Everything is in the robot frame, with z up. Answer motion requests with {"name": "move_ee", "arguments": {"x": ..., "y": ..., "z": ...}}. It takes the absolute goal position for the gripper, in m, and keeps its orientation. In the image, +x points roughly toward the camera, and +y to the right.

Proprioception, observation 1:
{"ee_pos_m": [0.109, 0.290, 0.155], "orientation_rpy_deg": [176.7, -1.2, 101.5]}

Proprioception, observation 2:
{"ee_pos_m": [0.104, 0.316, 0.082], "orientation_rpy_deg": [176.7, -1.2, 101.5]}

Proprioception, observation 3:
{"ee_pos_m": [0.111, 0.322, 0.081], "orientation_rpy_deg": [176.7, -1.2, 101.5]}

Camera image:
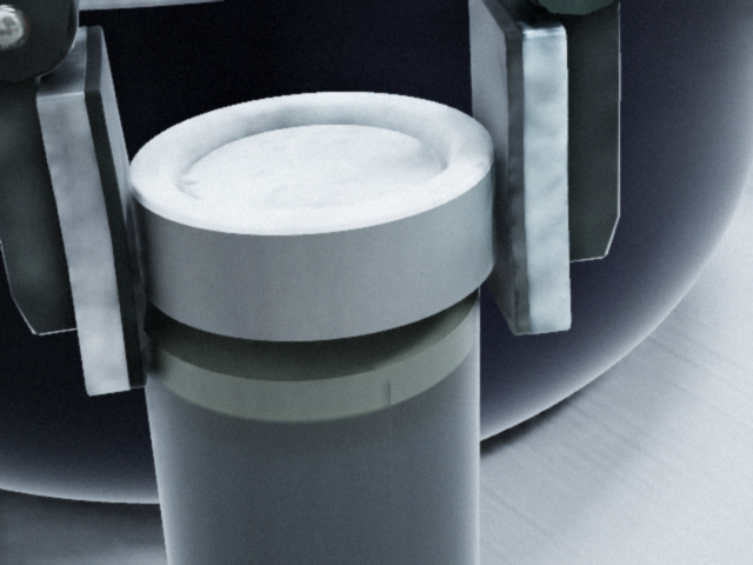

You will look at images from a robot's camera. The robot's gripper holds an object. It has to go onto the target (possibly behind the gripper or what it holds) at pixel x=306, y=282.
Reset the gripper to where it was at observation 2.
{"name": "move_ee", "arguments": {"x": 0.104, "y": 0.316, "z": 0.082}}
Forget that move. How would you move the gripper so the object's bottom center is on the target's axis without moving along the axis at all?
{"name": "move_ee", "arguments": {"x": 0.109, "y": 0.320, "z": 0.081}}
